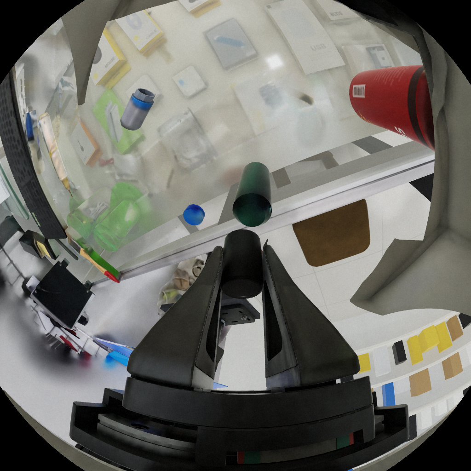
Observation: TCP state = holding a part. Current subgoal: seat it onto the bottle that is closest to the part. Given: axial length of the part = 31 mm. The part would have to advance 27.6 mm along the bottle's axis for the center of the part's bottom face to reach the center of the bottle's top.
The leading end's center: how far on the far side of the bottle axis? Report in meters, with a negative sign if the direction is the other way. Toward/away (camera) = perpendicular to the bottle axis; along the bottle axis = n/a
+0.0007
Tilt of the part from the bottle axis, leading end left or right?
left
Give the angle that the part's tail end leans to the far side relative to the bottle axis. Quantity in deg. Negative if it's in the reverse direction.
+3
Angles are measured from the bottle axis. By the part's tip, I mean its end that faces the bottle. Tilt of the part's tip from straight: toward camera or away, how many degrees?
Toward, 3°
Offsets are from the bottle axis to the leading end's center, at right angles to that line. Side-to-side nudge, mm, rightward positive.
3.4 mm
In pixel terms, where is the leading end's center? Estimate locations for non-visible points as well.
(242, 242)
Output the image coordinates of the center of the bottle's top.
(251, 215)
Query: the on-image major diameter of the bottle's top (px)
29
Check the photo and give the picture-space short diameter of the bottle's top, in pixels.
24
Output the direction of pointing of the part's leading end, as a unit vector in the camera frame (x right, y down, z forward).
[0.03, -0.68, 0.73]
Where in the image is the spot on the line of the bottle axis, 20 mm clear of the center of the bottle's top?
(249, 234)
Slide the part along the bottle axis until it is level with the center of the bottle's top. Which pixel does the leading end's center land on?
(246, 216)
